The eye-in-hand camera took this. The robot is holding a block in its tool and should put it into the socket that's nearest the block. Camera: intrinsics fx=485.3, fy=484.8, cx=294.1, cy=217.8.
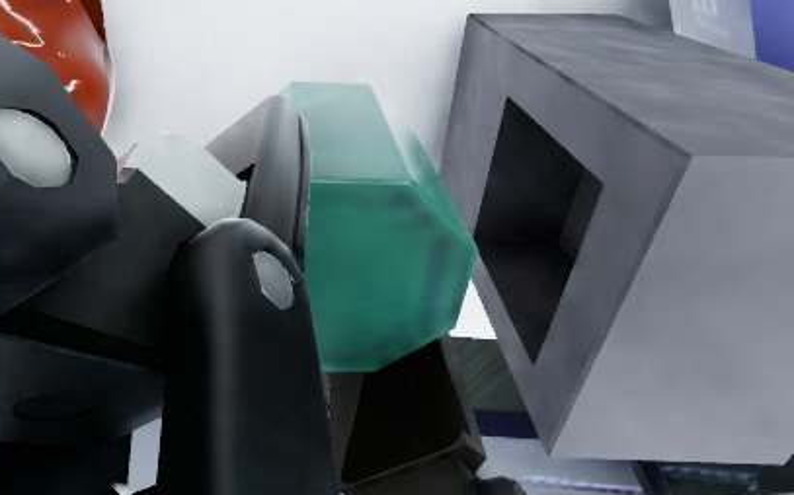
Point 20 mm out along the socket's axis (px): [423, 218]
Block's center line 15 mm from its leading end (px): [351, 216]
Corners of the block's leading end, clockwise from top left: [417, 127], [483, 243], [454, 336], [403, 202]
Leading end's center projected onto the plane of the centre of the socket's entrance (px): [552, 220]
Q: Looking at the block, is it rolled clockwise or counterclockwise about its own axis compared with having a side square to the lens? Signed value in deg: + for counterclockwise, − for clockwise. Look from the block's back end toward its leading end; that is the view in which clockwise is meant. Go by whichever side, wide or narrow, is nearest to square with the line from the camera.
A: -33
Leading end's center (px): [433, 218]
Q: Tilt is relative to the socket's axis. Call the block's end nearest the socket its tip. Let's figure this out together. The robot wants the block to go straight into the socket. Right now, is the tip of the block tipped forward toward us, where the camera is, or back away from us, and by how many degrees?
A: Back away from us, 3 degrees.
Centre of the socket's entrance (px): [519, 220]
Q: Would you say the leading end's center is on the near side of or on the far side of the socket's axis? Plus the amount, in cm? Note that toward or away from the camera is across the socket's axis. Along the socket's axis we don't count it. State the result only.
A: 1.37 cm to the near side
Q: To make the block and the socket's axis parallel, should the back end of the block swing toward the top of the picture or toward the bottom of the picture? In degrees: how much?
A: 0°
